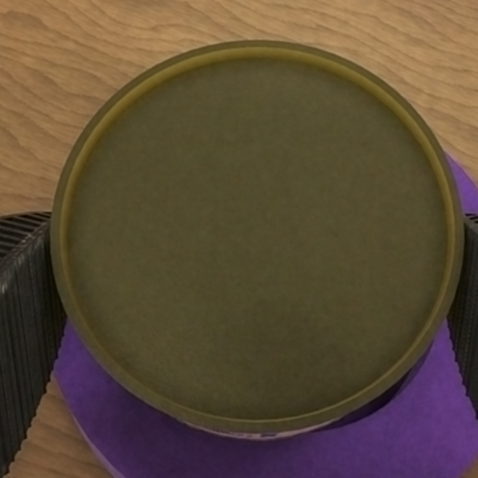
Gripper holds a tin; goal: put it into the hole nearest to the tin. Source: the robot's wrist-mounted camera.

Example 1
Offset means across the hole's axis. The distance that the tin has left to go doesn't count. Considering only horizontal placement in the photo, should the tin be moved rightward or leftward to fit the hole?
It should be moved rightward.
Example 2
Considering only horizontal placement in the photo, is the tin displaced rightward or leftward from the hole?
It's displaced leftward.
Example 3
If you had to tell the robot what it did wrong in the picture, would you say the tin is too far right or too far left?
I'd say it's too far left.
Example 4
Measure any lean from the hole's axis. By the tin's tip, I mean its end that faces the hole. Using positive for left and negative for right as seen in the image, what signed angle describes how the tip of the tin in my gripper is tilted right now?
-3.6°
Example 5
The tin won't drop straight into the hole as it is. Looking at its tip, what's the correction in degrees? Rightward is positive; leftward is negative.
-3.6°
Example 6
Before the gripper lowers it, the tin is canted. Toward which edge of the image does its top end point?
Left
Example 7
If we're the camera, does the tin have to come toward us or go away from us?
away from us
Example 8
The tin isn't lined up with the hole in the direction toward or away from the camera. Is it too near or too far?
Too near
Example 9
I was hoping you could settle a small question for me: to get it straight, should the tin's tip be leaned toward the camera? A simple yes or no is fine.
Yes
